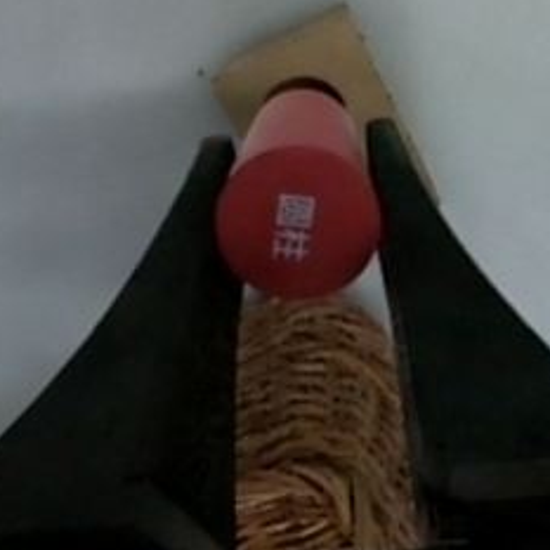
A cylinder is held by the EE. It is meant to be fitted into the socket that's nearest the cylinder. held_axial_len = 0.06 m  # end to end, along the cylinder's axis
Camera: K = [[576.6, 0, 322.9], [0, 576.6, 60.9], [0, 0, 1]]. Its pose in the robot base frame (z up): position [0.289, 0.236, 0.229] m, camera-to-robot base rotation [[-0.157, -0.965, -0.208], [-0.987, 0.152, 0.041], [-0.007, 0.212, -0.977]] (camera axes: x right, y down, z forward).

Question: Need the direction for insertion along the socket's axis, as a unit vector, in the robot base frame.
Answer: [0.00, 0.00, -1.00]
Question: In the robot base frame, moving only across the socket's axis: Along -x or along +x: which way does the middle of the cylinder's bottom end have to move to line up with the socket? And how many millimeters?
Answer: -x, 5.1 mm
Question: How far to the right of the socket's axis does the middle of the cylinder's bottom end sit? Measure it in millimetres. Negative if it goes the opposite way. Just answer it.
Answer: 0.9
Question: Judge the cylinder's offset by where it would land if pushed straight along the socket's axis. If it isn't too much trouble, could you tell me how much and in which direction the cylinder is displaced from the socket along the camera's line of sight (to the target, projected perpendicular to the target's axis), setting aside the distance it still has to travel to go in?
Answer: 5.6 mm toward the camera
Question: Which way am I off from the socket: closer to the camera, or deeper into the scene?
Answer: Closer to the camera.
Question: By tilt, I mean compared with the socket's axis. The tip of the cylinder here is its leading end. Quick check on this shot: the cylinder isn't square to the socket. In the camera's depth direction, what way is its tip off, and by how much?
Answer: Away from the camera, 5°
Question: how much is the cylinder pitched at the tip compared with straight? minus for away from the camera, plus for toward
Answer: -5°
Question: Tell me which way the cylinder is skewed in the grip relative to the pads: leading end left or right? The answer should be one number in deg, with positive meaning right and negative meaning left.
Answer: 0
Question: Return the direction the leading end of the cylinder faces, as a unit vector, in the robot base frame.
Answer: [-0.09, 0.02, -1.00]
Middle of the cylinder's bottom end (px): x=303, y=139
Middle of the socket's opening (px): x=303, y=118
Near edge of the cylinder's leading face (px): x=309, y=88
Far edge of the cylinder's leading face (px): x=296, y=189
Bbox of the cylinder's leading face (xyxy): [251, 88, 355, 189]
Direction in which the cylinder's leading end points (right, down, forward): [0.00, -0.12, 0.99]
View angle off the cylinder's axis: 15 degrees
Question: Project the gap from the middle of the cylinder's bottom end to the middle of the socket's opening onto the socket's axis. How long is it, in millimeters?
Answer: Unclear from this far: about 21 to 42 mm. A closer look would settle it.
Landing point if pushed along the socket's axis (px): x=307, y=103
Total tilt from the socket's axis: 5 degrees
